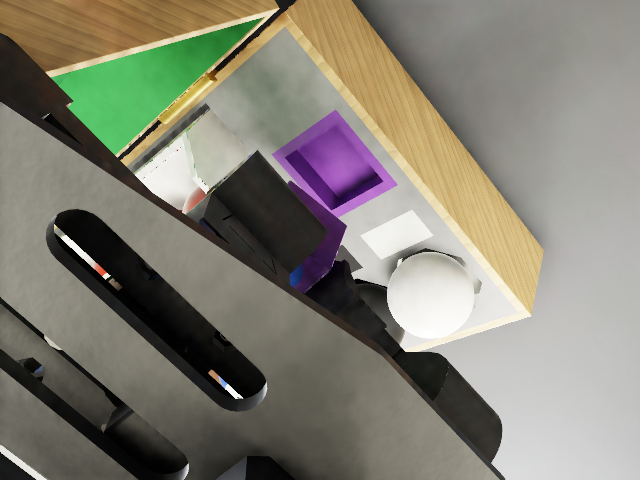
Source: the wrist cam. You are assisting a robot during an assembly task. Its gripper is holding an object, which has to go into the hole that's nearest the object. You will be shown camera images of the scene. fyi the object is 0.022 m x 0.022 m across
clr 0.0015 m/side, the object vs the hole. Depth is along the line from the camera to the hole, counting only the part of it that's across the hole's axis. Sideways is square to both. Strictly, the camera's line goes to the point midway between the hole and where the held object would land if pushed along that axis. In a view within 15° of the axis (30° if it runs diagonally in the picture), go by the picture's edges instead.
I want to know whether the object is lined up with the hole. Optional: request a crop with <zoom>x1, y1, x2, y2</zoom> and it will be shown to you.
<zoom>210, 80, 440, 310</zoom>
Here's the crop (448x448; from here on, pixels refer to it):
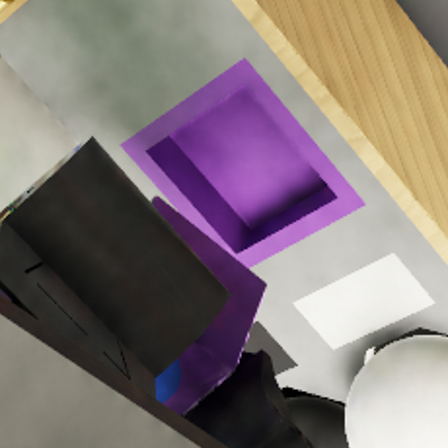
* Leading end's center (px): [172, 280]
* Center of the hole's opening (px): [240, 174]
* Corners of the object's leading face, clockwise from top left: [157, 192], [270, 283], [186, 361], [78, 277]
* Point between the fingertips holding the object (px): [135, 336]
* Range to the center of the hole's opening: 21.9 cm
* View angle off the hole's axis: 39°
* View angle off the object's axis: 38°
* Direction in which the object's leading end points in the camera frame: [0.25, -0.57, 0.79]
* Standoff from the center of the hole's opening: 30.9 mm
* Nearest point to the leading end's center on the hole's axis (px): [170, 280]
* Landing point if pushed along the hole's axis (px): [241, 174]
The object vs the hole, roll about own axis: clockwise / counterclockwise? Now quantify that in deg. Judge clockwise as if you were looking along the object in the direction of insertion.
11° counterclockwise
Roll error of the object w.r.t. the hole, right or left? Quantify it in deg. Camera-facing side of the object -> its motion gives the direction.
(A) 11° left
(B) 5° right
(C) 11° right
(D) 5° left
A
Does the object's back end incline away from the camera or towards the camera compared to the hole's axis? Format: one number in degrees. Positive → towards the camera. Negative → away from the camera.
+7
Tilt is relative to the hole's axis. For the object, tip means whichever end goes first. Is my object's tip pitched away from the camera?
Yes.
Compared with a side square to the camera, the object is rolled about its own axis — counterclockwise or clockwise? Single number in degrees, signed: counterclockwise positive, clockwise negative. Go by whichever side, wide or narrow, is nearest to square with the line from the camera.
-15
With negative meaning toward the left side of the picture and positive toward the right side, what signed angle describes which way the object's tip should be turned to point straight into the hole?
+4°
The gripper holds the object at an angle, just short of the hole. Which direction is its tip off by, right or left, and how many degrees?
Left, 4 degrees
